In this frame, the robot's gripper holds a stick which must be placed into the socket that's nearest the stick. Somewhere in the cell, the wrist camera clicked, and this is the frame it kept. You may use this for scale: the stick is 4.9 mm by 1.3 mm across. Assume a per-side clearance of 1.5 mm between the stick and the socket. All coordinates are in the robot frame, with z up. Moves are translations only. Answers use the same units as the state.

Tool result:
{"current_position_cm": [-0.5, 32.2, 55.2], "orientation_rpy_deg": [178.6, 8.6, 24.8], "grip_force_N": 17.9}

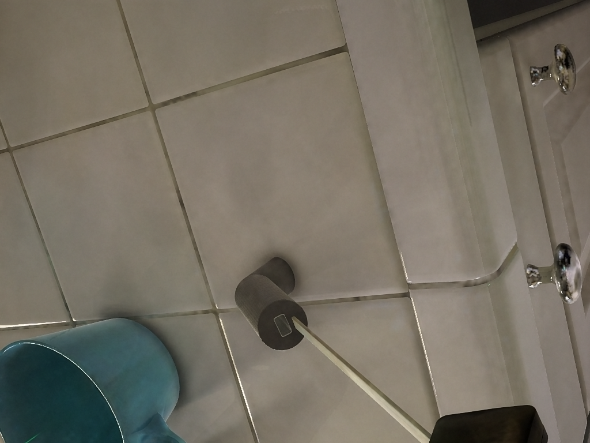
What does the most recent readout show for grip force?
17.9 N
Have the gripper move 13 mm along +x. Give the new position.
[0.8, 32.2, 55.2]
